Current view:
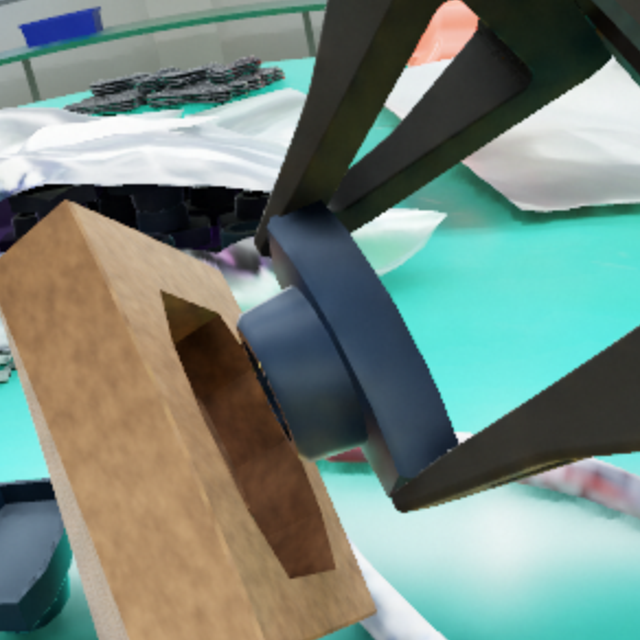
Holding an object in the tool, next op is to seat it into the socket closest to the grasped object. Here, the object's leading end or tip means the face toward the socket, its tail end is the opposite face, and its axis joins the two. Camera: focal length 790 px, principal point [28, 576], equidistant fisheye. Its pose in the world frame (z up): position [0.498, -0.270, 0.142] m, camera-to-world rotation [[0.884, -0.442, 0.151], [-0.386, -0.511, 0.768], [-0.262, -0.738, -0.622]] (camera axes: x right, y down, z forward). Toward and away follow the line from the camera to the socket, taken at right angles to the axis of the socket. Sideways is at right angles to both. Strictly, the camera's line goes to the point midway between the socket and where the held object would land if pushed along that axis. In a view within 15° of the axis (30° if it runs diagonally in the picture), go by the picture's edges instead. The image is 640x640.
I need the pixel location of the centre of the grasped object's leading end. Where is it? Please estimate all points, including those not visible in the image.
[267, 390]
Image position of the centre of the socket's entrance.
[252, 430]
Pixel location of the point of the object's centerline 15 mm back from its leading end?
[344, 356]
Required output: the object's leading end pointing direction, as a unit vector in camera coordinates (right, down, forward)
[-0.88, 0.39, 0.29]
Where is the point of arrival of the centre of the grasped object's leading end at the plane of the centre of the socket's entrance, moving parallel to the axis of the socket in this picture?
[235, 410]
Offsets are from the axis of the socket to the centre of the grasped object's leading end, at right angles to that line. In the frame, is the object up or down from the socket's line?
It's up from the line in the frame.
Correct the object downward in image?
Yes
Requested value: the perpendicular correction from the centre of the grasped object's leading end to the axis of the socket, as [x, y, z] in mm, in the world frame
[2.1, -1.5, -4.4]
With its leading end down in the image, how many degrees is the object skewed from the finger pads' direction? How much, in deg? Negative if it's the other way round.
-1
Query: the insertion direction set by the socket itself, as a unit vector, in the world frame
[-0.66, 0.56, -0.50]
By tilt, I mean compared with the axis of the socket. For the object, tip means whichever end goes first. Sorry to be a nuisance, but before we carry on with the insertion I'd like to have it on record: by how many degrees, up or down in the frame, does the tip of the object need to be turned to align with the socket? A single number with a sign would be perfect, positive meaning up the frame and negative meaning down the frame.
-6°
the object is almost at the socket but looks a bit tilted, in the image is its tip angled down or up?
its tip is angled up.
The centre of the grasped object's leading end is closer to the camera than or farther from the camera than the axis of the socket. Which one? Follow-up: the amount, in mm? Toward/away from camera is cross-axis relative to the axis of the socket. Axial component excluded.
2 mm closer
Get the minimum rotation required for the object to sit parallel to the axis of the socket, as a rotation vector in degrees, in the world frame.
[-3, -18, -15]
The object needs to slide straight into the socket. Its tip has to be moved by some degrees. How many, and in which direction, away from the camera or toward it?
23 degrees, away from the camera.
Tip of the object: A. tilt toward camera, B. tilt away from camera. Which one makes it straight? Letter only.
B
